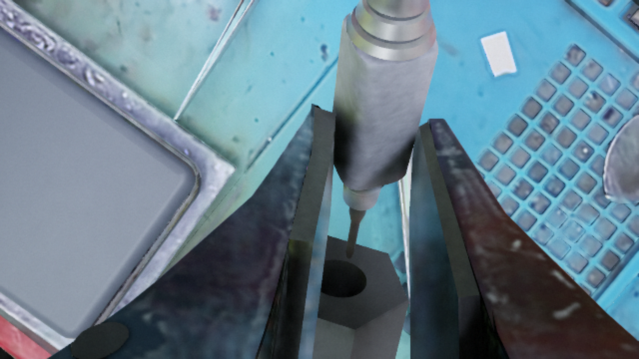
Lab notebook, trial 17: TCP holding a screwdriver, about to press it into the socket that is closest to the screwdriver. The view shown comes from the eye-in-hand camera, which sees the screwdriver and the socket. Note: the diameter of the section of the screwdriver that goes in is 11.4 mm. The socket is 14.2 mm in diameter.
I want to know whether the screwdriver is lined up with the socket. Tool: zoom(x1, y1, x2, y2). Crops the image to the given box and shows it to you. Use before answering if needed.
zoom(180, 80, 430, 330)
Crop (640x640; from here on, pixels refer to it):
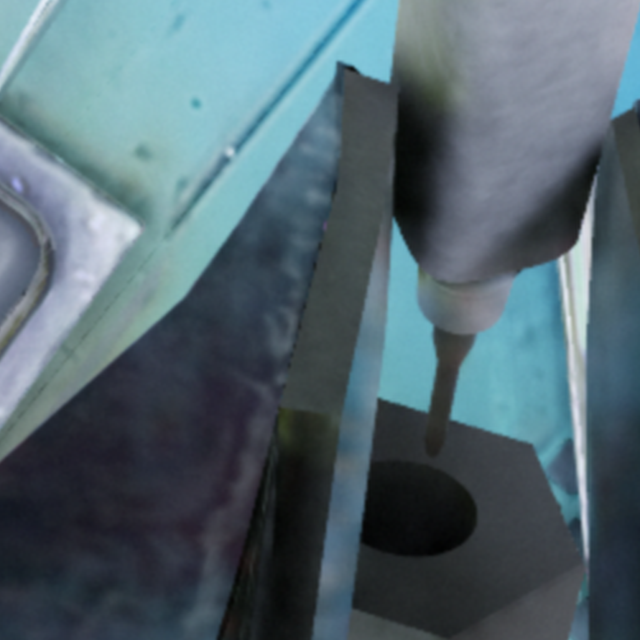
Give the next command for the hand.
Tilt the screwdriver's rear end 21° away from the viewer, pivoting on its leading end. Move the screwdriver 1.7 mm to the left. Then slide it straight in.
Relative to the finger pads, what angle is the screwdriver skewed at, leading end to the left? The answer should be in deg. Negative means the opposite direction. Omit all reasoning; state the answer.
2
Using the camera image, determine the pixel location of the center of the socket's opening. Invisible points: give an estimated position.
[405, 506]
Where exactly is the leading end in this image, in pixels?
[431, 455]
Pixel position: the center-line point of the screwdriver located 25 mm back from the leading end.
[460, 303]
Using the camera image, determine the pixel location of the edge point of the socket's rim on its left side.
[333, 494]
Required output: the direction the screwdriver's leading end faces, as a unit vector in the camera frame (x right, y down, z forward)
[-0.06, 0.60, 0.80]
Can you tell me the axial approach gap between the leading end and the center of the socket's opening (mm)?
7.2
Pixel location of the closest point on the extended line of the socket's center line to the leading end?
[414, 448]
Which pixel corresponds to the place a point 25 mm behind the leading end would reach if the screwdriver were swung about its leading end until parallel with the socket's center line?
[470, 230]
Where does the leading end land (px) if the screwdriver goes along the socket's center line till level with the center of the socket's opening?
[421, 513]
